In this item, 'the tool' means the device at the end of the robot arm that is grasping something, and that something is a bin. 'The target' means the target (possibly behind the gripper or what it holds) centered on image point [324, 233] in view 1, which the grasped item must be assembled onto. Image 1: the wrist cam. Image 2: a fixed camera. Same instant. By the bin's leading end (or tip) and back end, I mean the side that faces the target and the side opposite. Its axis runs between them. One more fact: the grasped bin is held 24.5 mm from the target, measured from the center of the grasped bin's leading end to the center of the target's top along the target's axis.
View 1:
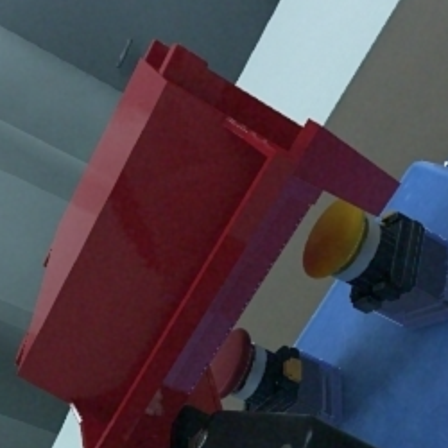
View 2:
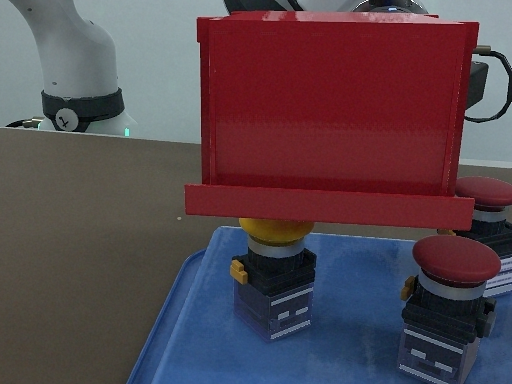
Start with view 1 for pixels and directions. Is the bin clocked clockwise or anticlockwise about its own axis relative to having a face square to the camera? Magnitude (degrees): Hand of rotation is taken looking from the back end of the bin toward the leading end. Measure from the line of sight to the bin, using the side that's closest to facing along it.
clockwise, 12°
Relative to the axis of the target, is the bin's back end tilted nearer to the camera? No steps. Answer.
yes
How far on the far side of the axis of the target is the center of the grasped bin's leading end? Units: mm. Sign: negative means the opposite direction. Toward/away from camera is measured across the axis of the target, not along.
1.3
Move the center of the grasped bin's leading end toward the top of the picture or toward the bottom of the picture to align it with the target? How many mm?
up, 23.1 mm
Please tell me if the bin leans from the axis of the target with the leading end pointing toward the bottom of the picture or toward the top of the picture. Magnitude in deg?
down, 1°
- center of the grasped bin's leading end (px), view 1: (252, 256)
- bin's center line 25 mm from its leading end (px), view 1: (203, 231)
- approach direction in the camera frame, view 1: [0.87, 0.40, 0.27]
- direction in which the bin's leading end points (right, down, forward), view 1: [0.86, 0.40, 0.33]
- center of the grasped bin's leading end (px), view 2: (325, 170)
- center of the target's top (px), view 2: (277, 213)
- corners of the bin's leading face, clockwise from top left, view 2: (238, 134), (416, 141), (470, 231), (185, 215)
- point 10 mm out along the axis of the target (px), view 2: (278, 195)
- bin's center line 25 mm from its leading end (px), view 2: (327, 122)
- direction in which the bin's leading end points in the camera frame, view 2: [-0.01, 0.95, 0.33]
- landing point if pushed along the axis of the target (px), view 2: (321, 214)
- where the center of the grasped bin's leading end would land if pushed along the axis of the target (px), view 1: (298, 279)
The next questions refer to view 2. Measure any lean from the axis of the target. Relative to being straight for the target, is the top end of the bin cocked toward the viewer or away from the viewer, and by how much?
Away from the viewer, 3°
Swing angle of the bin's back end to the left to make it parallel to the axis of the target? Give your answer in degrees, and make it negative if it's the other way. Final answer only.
-1
